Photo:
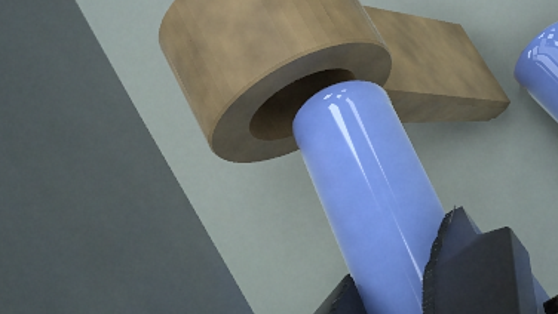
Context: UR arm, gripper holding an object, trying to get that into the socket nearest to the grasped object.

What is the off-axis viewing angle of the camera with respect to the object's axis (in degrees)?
53

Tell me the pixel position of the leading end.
[339, 112]

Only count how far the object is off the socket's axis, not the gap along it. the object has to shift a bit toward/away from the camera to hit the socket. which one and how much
away, 2.7 mm

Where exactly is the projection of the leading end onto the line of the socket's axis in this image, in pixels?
[317, 131]

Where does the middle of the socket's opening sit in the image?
[303, 105]

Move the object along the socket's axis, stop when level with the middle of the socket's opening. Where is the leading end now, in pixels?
[324, 86]

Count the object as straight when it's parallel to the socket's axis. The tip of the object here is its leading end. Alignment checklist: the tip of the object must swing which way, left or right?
left

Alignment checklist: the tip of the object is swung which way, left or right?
right

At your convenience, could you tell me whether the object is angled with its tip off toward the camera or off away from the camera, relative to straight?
Away

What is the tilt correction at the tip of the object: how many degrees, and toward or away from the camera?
14° toward the camera

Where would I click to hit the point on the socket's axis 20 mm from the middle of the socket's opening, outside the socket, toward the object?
[354, 197]

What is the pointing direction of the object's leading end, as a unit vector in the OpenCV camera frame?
[-0.31, -0.72, 0.62]
